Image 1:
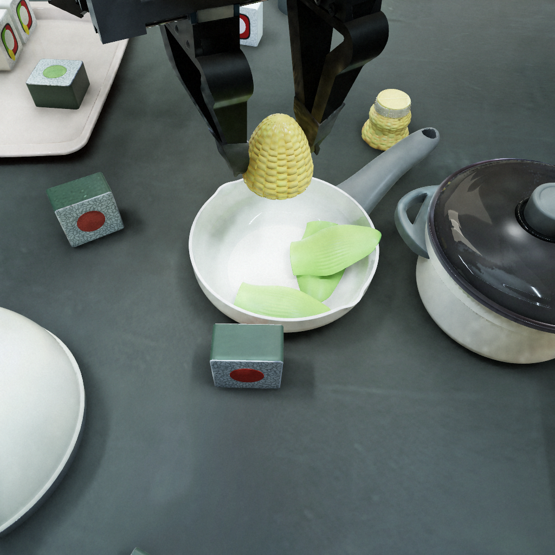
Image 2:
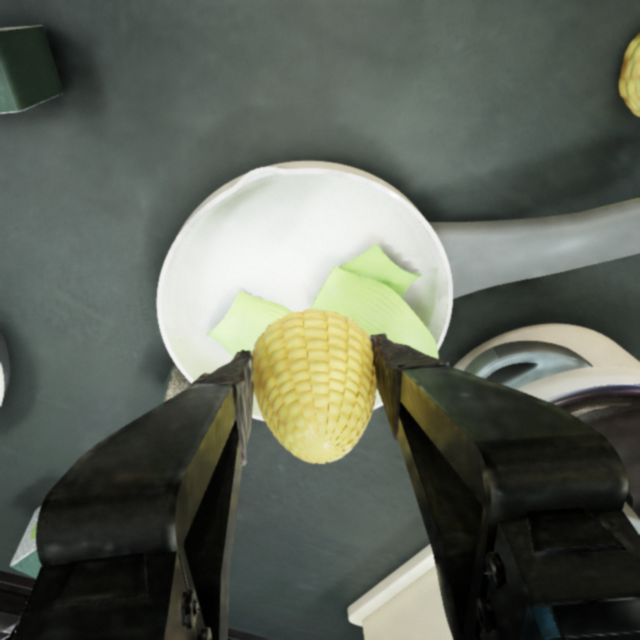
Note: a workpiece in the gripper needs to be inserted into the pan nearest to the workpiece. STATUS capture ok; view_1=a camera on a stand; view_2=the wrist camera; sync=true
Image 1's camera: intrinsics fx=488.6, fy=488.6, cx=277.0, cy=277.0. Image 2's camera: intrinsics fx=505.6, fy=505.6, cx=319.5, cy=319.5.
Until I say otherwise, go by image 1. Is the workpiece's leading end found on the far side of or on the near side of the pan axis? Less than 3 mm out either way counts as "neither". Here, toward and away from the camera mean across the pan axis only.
far side
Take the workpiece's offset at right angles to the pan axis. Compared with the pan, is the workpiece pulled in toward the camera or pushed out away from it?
Pushed out
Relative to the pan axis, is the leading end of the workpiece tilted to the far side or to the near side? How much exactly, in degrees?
far side, 0.1°
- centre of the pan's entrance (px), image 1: [283, 239]
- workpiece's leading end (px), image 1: [277, 175]
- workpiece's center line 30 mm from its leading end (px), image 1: [279, 131]
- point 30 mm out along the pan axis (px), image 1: [285, 206]
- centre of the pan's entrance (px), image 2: [307, 317]
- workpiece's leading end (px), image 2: [313, 359]
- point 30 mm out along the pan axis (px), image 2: [311, 363]
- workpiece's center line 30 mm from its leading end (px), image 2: [320, 428]
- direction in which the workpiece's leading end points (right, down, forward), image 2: [-0.07, -0.54, 0.84]
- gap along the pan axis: 43.3 mm
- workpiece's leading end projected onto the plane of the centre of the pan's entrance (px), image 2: [306, 291]
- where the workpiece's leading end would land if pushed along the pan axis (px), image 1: [275, 226]
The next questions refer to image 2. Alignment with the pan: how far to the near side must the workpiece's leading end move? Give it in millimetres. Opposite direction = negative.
-11.5
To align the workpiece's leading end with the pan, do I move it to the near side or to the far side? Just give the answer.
far side
